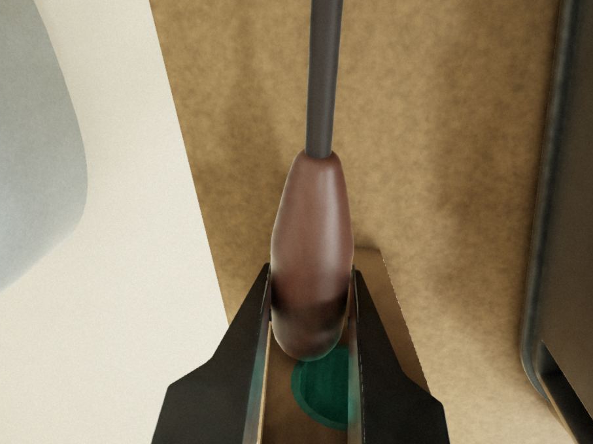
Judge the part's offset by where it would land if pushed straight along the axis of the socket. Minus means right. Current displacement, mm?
10 mm
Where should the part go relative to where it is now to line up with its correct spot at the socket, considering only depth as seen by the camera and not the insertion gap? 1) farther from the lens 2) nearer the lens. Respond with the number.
2
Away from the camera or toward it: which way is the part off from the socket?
away
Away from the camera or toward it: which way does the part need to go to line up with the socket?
toward
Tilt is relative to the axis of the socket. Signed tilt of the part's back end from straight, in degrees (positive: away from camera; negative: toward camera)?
-10°
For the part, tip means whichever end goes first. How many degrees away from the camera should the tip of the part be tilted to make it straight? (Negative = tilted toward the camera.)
-10°
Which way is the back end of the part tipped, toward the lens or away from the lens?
Toward the lens
